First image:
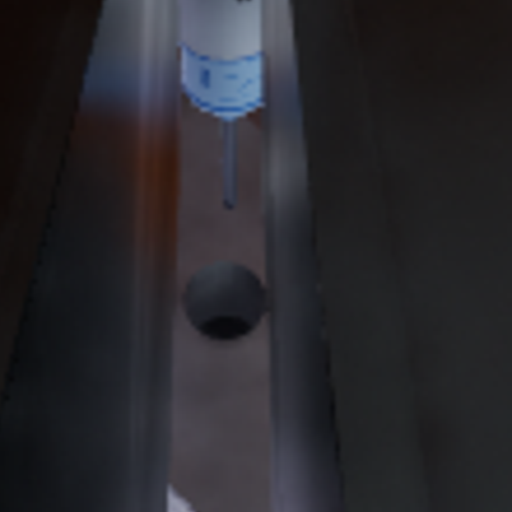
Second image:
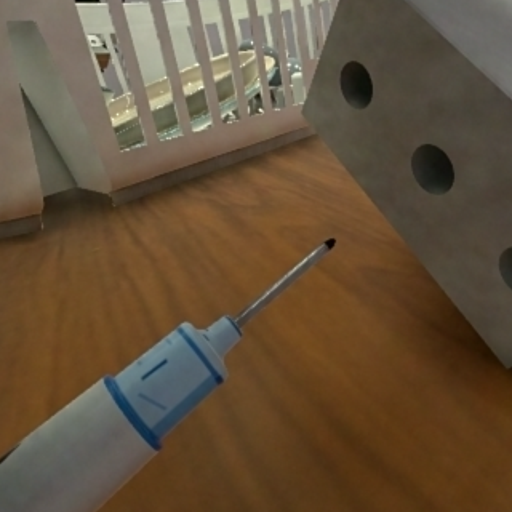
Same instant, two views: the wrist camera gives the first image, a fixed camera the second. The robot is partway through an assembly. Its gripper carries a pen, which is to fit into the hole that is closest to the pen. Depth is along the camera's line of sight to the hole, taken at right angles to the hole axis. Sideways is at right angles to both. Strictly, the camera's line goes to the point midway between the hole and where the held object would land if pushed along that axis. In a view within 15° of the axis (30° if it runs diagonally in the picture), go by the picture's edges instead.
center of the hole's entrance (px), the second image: [431, 169]
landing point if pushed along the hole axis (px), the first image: [231, 273]
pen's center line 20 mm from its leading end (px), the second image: [230, 329]
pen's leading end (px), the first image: [230, 206]
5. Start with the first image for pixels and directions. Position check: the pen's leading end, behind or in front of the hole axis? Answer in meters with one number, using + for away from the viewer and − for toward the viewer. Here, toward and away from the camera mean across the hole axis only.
+0.0038
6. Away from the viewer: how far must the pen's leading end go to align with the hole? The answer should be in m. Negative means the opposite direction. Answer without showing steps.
-0.0038
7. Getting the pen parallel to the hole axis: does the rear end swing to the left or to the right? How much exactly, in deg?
0°
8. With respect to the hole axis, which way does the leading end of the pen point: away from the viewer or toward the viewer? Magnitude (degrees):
12° toward
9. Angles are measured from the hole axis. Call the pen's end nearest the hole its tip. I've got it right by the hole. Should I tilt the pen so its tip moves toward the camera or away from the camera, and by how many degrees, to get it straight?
Tip away from the camera, 12°
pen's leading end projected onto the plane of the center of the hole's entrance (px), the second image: [431, 186]
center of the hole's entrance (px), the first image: [224, 300]
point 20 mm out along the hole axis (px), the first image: [223, 254]
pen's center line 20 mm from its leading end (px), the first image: [228, 101]
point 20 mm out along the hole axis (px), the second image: [361, 205]
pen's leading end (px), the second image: [334, 240]
